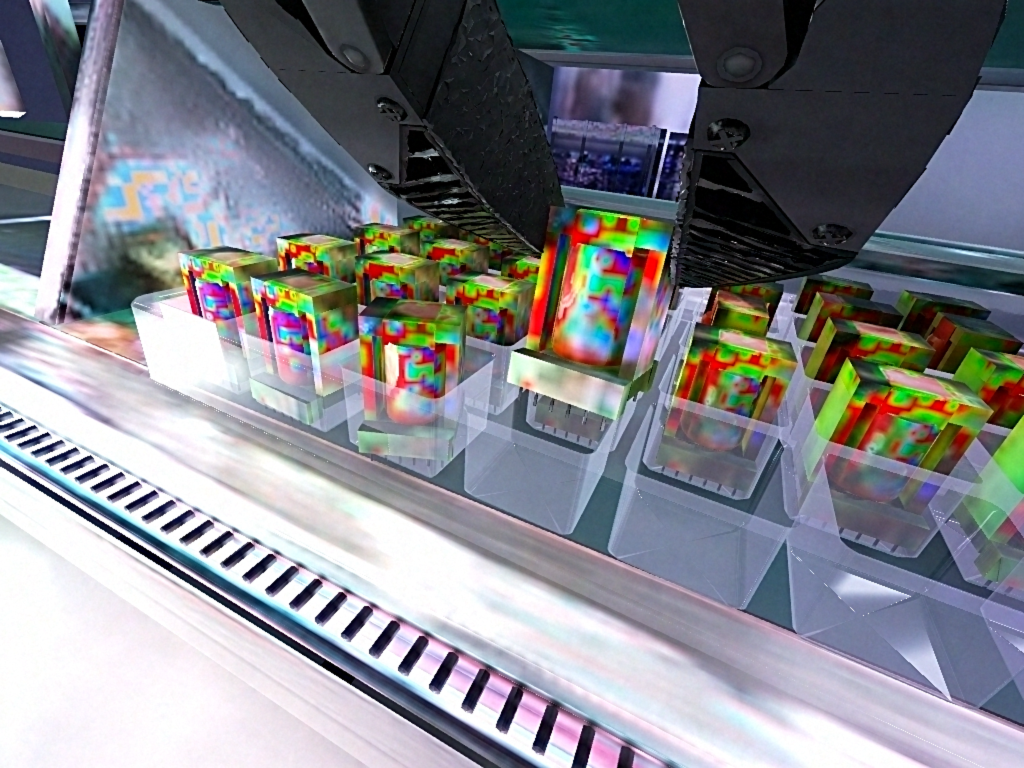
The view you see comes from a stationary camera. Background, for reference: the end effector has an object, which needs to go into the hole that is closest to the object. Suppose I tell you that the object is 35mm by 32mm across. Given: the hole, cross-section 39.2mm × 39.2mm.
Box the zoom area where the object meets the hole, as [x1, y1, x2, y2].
[370, 160, 740, 530]
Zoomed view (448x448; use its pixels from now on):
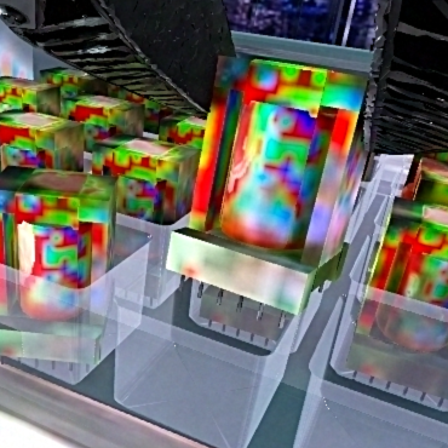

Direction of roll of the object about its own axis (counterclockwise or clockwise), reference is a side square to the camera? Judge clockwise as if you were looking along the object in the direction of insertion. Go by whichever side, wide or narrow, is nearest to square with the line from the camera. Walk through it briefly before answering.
Across its lower end, its midline runs from (207, 275) to (303, 308)
Square to the camera, that would run from (202, 279) to (306, 303)
So it's rolled about 18° clockwise
Final answer: Clockwise

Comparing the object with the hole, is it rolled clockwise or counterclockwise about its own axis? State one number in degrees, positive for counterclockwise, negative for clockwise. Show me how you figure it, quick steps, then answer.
Across its lower end, its midline runs from (207, 275) to (303, 308)
Matched to the hole, that would run from (205, 276) to (305, 307)
So it's rolled about 6° clockwise
Final answer: -6

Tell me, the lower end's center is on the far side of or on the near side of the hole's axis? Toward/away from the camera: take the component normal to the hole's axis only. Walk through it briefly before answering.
Lower end at (253, 291), hole at (217, 291)
Gap along the axis ≈ 3.8 mm
Pushed straight in, it lands at (251, 304)
Its miss has a component of 6.4 px to the near side
Scale that way ≈ 1.98 px/mm
Offset = 6.4 / 1.98 = 3.2 mm
Final answer: Near side

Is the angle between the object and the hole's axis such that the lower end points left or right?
Left

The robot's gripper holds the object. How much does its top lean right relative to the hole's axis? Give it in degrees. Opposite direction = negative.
2

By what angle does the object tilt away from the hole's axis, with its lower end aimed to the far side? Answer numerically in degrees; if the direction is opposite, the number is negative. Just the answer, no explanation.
-9

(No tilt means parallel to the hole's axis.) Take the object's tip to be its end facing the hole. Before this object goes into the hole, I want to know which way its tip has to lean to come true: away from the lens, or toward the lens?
Away from the lens

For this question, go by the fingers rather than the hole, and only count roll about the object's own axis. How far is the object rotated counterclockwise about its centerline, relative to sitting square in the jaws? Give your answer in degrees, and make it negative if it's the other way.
-6

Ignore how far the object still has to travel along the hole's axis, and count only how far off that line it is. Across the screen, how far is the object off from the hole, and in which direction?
8.9 mm to the right

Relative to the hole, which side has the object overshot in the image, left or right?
Right

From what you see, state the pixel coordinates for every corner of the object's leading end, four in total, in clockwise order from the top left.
(177, 290), (232, 262), (321, 292), (281, 328)

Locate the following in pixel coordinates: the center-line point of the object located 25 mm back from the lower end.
(275, 192)

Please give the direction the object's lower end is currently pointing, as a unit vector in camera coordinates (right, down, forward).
[-0.16, 0.93, 0.34]

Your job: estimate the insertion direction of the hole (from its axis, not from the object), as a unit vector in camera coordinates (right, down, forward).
[-0.10, 0.87, 0.47]
